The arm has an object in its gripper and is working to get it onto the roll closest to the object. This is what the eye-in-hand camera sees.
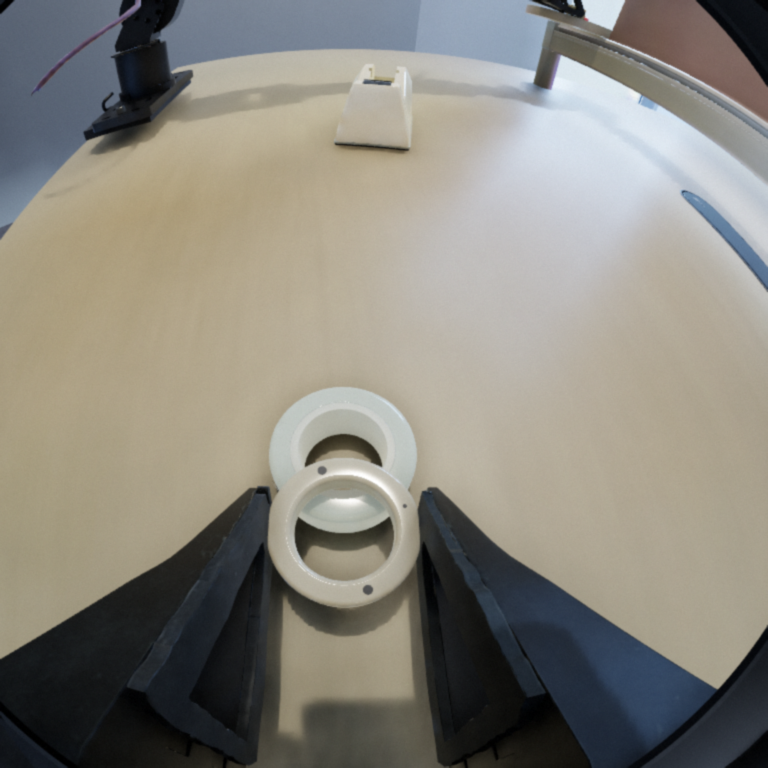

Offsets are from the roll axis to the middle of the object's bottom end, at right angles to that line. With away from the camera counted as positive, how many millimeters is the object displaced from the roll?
-26 mm
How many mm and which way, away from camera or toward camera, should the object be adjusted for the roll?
26 mm away from the camera.
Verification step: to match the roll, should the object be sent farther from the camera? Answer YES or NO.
YES
